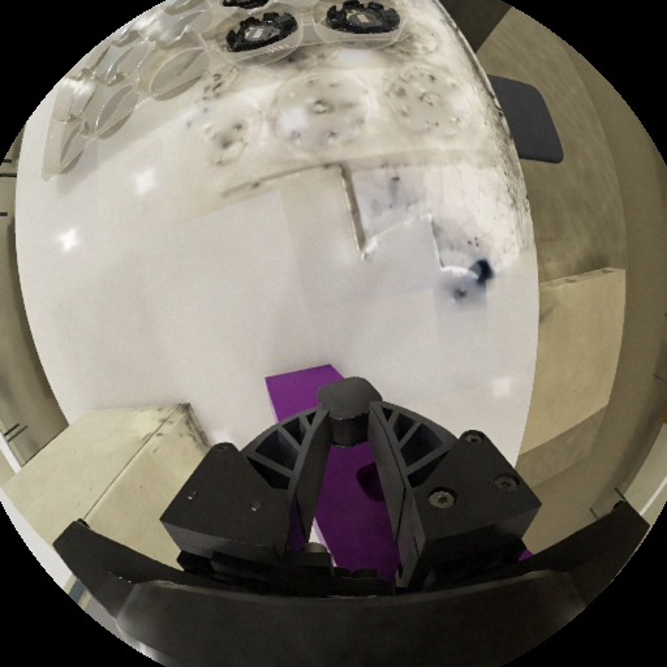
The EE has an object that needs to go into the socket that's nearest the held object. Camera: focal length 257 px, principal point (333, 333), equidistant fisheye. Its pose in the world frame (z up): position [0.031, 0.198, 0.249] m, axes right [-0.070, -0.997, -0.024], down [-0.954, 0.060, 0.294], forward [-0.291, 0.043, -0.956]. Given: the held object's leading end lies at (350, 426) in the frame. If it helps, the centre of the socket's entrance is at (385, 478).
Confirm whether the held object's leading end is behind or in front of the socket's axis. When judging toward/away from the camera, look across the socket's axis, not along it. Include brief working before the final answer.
Leading end at (350, 426), socket at (385, 478)
Gap along the axis ≈ 26.5 mm
Pushed straight in, it lands at (351, 462)
Its miss has a component of 16.3 px away from the viewer
Scale that way ≈ 1.3 px/mm
Offset = 16.3 / 1.3 = 12.5 mm
=> behind
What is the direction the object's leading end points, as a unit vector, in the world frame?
[-0.99, 0.01, -0.16]
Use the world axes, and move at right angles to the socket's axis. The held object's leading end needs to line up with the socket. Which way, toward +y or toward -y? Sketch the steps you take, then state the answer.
Move to the right ≈ 18.4 mm, along [0.00, -1.00, 0.09]
Move away from the viewer ≈ -12.5 mm, along [0.00, -0.09, -1.00]
y: 18.4 × -1.0 + -12.5 × -0.09 = -17.3 mm
=> -y
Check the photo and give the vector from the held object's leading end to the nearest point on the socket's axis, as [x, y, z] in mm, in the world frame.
[0.0, -17.2, 14.1]
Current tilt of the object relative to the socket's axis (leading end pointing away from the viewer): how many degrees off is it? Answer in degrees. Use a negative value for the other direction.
9
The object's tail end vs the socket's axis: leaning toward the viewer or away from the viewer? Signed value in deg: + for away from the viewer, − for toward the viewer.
-9
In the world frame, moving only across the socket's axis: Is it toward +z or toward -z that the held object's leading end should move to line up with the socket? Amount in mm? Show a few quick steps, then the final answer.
Move to the right ≈ 18.4 mm, along [0.00, -1.00, 0.09]
Move away from the viewer ≈ -12.5 mm, along [0.00, -0.09, -1.00]
z: 18.4 × 0.09 + -12.5 × -1.0 = 14.2 mm
=> +z, 14.2 mm
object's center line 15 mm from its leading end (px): (349, 405)
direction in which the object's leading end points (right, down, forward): [0.07, 0.90, 0.44]
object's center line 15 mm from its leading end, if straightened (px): (349, 402)
